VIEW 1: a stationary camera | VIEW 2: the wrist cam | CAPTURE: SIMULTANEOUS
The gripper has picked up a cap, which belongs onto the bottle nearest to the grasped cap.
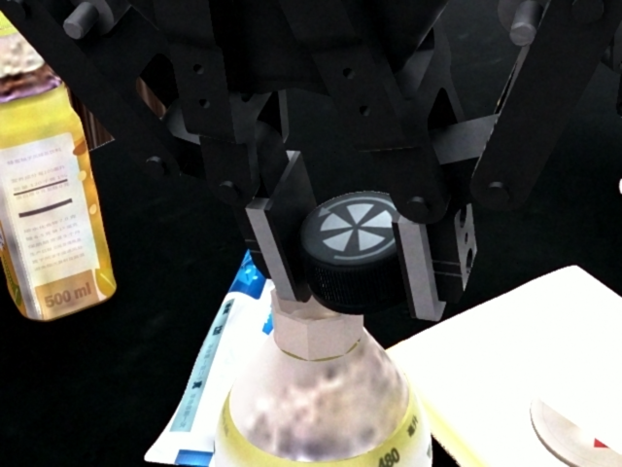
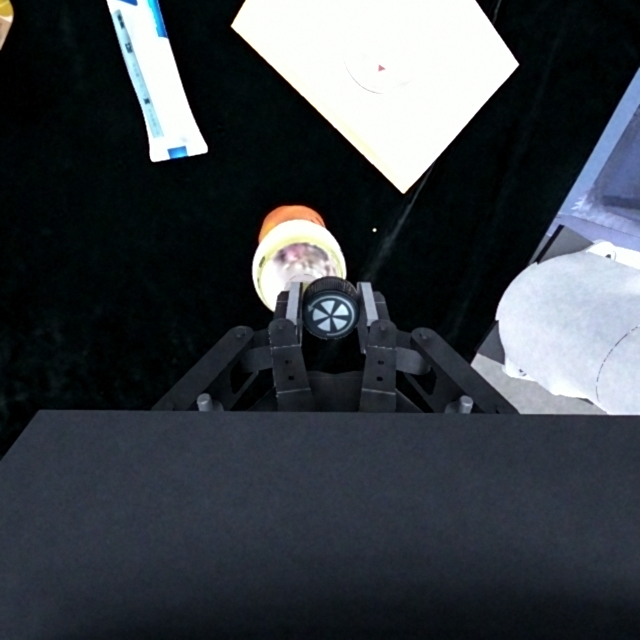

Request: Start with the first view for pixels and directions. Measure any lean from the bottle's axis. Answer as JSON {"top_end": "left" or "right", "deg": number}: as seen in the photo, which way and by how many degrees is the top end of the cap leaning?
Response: {"top_end": "left", "deg": 9}

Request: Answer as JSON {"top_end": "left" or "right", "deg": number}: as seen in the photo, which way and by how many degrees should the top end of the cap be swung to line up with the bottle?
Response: {"top_end": "right", "deg": 9}

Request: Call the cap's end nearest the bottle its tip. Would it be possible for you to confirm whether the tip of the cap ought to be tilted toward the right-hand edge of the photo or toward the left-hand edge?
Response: It ought to be tilted toward the left-hand edge.

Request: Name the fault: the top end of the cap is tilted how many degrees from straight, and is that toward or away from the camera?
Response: 7 degrees toward the camera

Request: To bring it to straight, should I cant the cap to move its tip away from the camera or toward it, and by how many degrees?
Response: Tip toward the camera, 7°

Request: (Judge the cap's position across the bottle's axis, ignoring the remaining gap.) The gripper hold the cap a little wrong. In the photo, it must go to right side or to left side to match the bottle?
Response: Left side

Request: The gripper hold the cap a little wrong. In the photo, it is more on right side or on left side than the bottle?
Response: Right side

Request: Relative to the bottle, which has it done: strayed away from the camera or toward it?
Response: toward
